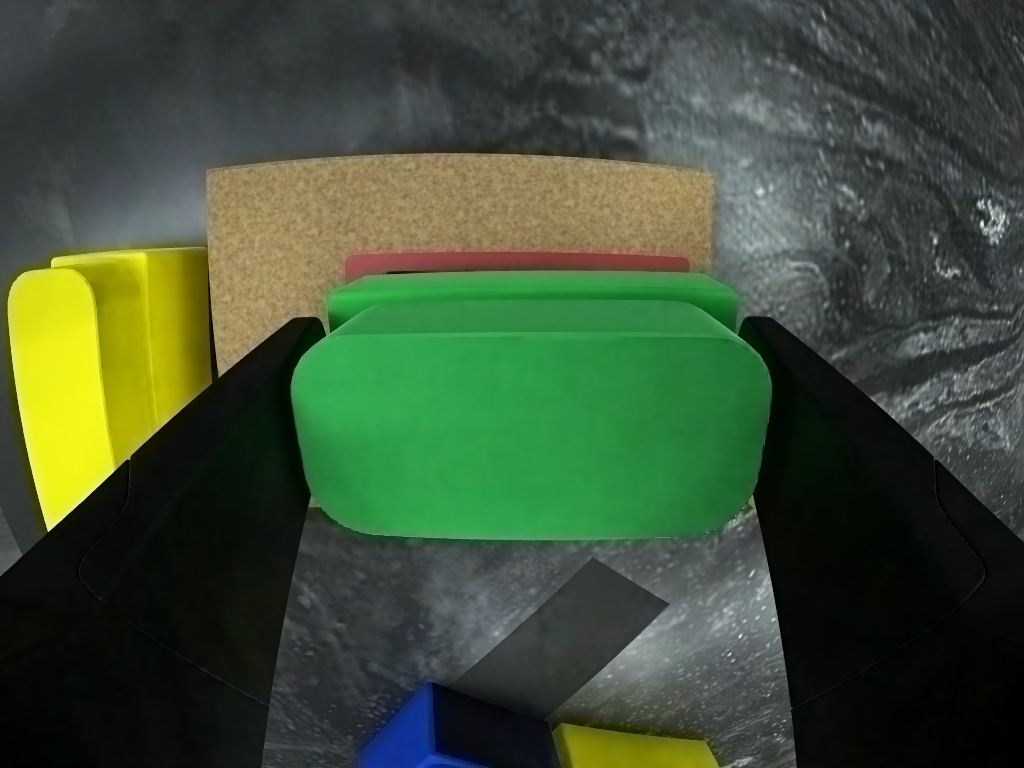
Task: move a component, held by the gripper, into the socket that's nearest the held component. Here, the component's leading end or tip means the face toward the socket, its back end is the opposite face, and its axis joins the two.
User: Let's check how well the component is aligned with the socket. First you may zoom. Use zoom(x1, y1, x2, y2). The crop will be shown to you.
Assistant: zoom(130, 50, 700, 620)
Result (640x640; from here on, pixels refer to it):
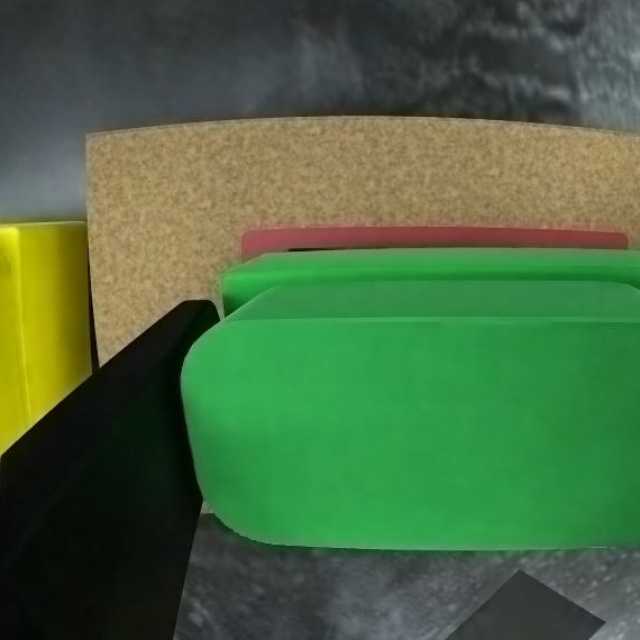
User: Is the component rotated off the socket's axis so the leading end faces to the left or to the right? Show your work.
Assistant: Leading end at (453, 342)
30 mm back along its center line: (450, 415)
If it were straight, that would be at (499, 397)
The difference has a component of 47.3 px to the left
At about 8.25 px/mm, that's 47.3 / 8.25 = 5.7 mm
Its back end leans asin(5.7 / 30) = 11° that way, so its leading end points to the right
So: right
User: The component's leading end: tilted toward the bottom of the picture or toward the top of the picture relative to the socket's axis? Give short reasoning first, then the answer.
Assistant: Leading end at (453, 342)
30 mm back along its center line: (450, 415)
If it were straight, that would be at (499, 397)
The difference has a component of 16.8 px toward the bottom of the picture
At about 8.0 px/mm, that's 16.8 / 8.0 = 2.1 mm
Its back end leans asin(2.1 / 30) = 4° that way, so its leading end points toward the top of the picture
So: up
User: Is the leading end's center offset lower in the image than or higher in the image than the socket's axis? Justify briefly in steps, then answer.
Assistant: Leading end at (453, 342), socket at (443, 327)
Gap along the axis ≈ 23.2 mm
Pushed straight in, it lands at (432, 317)
Its miss has a component of 10.2 px toward the top of the picture
Scale that way ≈ 4.82 px/mm
Offset = 10.2 / 4.82 = 2.1 mm
So: higher
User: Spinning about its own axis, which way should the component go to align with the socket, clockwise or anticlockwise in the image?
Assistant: It should go clockwise.
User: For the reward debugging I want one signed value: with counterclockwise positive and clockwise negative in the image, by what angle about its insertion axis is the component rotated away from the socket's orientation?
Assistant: 2°
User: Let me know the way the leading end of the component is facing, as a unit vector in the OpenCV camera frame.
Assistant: [0.05, -0.34, 0.94]
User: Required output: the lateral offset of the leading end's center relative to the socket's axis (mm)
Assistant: 3.2
